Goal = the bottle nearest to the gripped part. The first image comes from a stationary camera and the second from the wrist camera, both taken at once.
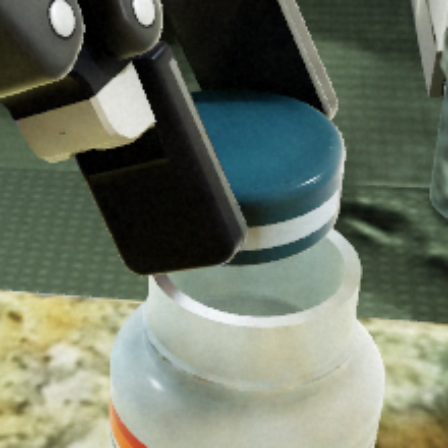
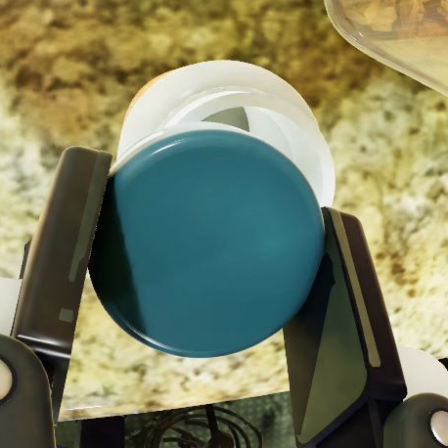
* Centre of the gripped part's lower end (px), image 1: [226, 204]
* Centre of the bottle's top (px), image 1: [253, 261]
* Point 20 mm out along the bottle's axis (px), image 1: [261, 164]
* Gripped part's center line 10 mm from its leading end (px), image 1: [228, 157]
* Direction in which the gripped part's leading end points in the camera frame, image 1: [0.10, 0.80, 0.60]
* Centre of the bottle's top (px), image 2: [246, 188]
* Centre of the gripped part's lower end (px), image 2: [199, 229]
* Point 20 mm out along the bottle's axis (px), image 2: [275, 215]
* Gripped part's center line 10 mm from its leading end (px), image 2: [207, 247]
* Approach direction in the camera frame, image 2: [-0.16, -0.32, 0.93]
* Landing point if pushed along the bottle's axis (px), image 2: [195, 221]
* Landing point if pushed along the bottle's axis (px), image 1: [224, 227]

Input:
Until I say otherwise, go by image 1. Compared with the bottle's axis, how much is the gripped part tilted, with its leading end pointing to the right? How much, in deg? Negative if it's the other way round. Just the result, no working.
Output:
0.8

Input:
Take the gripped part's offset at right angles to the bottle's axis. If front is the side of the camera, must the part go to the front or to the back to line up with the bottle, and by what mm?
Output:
To the front, 10.2 mm.

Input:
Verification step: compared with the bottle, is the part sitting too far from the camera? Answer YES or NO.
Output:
YES

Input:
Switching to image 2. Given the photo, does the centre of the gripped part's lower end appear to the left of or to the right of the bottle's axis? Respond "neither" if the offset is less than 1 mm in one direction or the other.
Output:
Left

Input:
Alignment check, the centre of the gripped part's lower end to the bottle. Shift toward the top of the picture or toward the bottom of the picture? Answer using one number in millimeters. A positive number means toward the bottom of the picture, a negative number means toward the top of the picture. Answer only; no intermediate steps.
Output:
-6.1

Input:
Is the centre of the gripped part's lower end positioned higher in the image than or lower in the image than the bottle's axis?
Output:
Lower
